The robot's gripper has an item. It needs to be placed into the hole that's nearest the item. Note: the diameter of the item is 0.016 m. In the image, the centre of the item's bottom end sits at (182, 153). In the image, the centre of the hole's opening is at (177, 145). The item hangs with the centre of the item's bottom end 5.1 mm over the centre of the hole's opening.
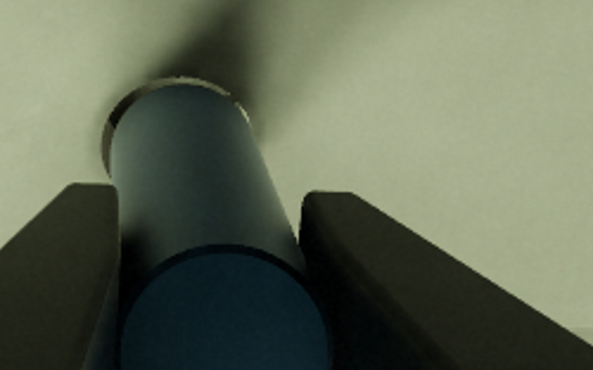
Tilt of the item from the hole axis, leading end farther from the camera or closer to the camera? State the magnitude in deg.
Farther, 14.0 degrees
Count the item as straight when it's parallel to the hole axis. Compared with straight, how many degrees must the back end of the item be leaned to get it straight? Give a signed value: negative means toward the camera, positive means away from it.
+14.0°
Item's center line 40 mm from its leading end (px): (213, 301)
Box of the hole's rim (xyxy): [101, 78, 252, 211]
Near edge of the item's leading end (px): (172, 83)
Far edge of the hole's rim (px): (186, 210)
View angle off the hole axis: 30.6 degrees
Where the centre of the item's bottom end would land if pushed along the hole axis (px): (179, 130)
